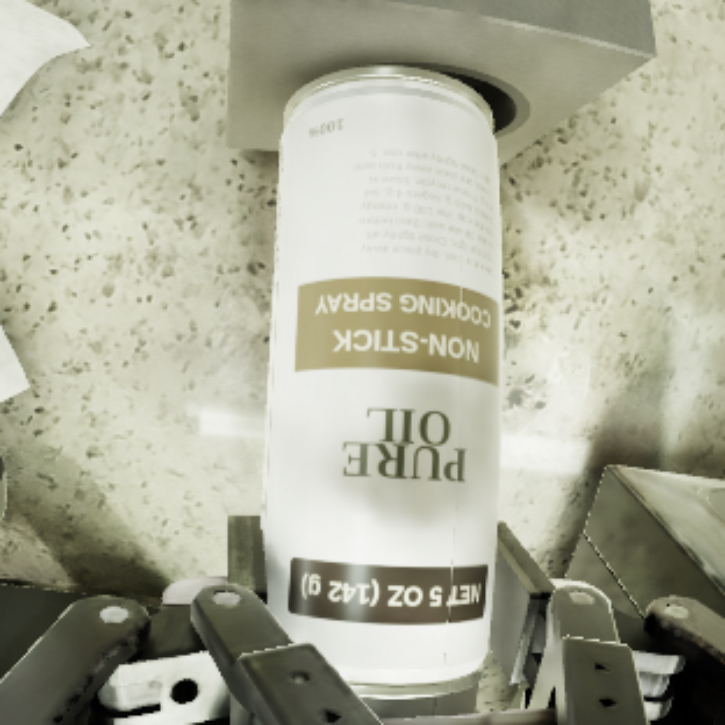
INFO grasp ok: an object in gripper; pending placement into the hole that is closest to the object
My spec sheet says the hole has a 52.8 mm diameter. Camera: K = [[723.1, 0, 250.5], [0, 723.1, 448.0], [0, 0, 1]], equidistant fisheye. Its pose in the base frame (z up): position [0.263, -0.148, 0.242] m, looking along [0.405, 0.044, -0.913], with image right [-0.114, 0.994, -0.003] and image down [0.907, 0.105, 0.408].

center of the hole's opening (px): [413, 110]
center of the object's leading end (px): [388, 121]
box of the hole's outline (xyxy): [310, 68, 516, 143]
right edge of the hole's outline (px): [516, 116]
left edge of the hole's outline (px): [310, 109]
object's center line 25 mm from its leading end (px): [388, 213]
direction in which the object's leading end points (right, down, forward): [0.06, -1.00, 0.05]
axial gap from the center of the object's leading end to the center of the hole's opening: 5.6 mm
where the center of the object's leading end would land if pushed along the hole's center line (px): [388, 100]

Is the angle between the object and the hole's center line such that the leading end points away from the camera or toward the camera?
away

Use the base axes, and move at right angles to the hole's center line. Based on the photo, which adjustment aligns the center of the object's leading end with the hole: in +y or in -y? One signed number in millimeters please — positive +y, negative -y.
7.6

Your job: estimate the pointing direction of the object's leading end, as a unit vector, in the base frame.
[-0.89, -0.05, -0.46]

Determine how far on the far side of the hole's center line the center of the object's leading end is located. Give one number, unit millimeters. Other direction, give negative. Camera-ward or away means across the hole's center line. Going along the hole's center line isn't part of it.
-6.7

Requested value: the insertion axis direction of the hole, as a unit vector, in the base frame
[-0.95, -0.07, -0.32]
